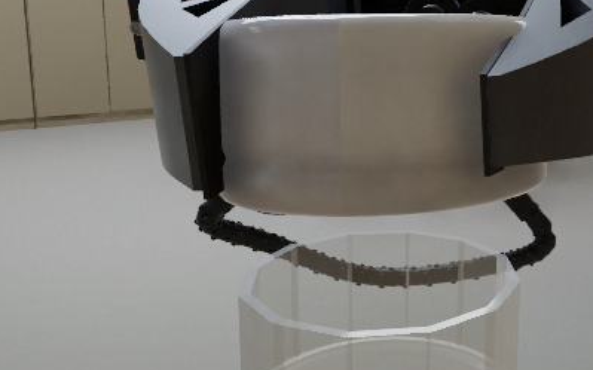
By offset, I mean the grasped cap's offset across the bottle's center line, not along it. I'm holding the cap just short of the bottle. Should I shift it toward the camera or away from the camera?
I should shift it toward the camera.

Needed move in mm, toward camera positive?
1.9 mm

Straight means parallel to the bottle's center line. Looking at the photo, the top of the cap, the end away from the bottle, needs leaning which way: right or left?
right

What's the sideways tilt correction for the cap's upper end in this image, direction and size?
Right, 2°

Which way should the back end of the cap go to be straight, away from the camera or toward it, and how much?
Toward the camera, 5 degrees.

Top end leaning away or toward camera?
away

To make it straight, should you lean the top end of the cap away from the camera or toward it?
toward
